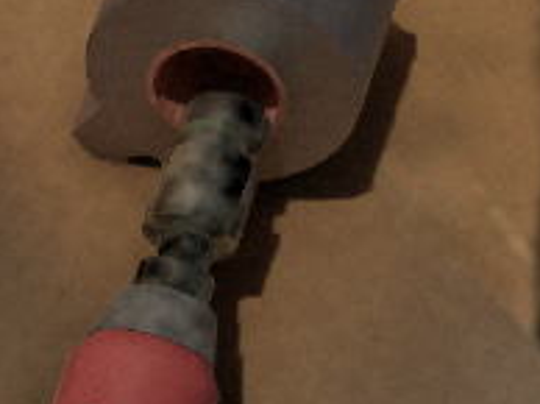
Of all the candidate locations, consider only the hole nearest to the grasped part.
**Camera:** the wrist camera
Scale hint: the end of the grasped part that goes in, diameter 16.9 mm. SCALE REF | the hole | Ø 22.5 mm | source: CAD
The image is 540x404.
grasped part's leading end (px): (229, 113)
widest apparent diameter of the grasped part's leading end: 85 px
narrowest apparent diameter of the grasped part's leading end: 52 px
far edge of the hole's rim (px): (201, 134)
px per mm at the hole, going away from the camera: 3.9
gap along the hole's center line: 2 mm
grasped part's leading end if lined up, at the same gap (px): (211, 104)
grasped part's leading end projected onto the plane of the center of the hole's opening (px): (232, 104)
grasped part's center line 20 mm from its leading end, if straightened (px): (193, 213)

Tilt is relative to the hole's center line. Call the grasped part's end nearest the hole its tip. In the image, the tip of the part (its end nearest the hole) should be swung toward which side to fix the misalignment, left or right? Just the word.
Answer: right

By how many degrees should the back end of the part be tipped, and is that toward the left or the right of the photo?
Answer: 2°, toward the left.

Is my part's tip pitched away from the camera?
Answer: No.

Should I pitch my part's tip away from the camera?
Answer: Yes.
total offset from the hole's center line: 4 mm
